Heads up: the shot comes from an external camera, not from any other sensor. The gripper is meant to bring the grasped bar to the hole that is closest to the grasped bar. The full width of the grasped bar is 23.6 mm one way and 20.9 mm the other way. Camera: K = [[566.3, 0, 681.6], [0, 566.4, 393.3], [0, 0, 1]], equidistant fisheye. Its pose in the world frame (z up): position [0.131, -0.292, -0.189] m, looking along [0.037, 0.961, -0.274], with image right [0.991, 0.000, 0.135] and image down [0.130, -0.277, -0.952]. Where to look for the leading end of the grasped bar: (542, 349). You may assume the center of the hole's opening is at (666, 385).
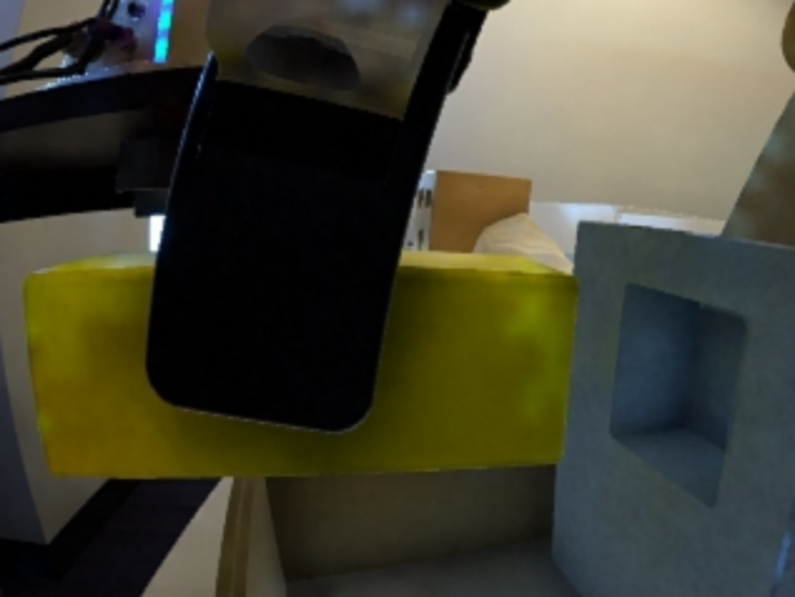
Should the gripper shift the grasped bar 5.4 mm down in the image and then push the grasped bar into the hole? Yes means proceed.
No. Swing the grasped bar's back end 2° down in the image and 6° towards the camera, pivoting on its leading end. Then make that move, and slide it straight in.
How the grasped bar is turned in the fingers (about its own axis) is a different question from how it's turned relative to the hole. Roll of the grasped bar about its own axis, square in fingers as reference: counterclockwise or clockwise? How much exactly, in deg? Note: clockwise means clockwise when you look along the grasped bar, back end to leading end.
Clockwise, 2°
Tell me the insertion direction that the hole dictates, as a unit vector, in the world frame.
[0.81, 0.59, 0.00]
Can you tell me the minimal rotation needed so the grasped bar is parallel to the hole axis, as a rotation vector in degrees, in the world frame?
[0, -1, 7]
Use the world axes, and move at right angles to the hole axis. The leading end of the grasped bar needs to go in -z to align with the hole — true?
Yes
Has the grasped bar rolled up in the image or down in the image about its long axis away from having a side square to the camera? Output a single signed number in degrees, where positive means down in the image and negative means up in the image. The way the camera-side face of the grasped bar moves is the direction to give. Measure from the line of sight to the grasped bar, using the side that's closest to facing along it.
13
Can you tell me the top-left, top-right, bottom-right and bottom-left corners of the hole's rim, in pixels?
(625, 281), (748, 316), (715, 512), (608, 434)
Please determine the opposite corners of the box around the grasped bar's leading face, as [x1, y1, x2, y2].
[515, 256, 584, 466]
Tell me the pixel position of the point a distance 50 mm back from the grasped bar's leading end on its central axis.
(142, 350)
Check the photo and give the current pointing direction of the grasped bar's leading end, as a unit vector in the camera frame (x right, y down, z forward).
[0.86, -0.01, 0.51]
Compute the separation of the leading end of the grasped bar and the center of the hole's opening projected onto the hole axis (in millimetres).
18.2 mm
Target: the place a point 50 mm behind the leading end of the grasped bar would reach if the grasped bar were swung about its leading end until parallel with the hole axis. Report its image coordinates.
(127, 368)
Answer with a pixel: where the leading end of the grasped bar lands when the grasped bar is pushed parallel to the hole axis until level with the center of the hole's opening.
(663, 347)
